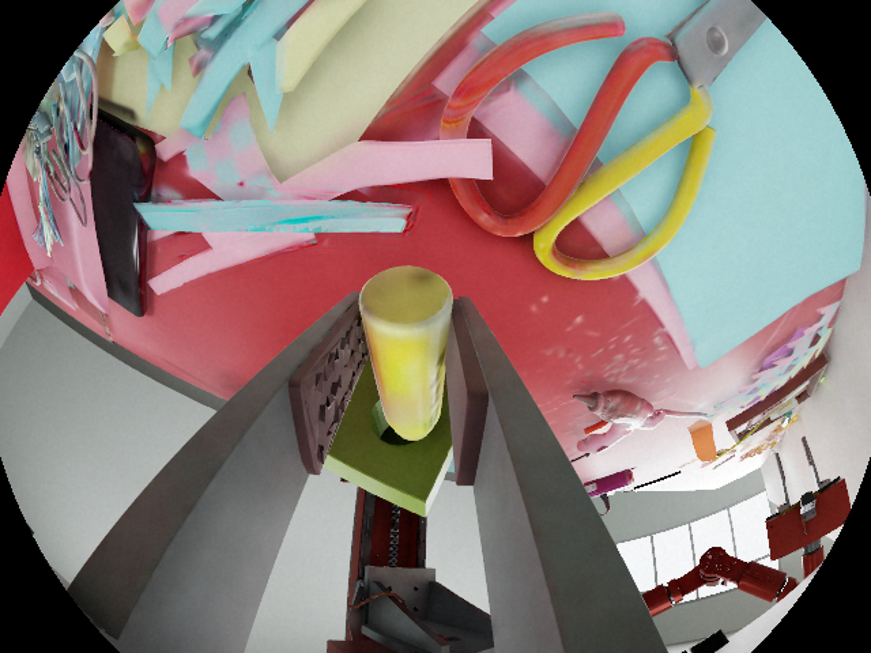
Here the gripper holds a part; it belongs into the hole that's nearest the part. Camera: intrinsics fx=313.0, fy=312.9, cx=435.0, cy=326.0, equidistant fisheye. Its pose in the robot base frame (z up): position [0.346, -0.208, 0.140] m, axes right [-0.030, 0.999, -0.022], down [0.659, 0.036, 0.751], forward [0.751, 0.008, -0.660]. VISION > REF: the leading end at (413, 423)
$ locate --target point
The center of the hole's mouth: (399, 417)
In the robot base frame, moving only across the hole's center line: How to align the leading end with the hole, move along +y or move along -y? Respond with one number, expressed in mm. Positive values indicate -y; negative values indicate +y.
7
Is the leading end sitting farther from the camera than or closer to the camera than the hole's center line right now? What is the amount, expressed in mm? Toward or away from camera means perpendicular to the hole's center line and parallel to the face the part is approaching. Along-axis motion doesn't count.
closer, 4 mm
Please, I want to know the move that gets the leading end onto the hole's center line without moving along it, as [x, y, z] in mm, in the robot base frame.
[0.0, -6.8, -2.8]
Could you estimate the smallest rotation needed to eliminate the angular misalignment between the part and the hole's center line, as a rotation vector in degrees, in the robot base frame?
[0, 0, 0]
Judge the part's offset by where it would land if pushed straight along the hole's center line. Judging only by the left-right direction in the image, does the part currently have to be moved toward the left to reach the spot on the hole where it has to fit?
Yes
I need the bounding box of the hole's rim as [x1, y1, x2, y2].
[369, 392, 429, 445]
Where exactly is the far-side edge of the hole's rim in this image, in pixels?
(396, 392)
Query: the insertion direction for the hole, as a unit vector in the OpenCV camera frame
[-0.03, 0.66, 0.75]
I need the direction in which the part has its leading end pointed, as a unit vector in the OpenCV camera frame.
[-0.03, 0.65, 0.76]
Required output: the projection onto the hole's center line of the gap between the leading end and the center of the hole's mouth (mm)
0 mm
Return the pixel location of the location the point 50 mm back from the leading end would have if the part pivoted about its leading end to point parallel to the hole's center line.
(408, 363)
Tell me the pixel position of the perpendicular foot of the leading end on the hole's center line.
(399, 417)
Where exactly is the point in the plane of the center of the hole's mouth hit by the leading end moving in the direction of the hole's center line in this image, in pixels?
(413, 423)
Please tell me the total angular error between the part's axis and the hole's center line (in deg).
0 deg
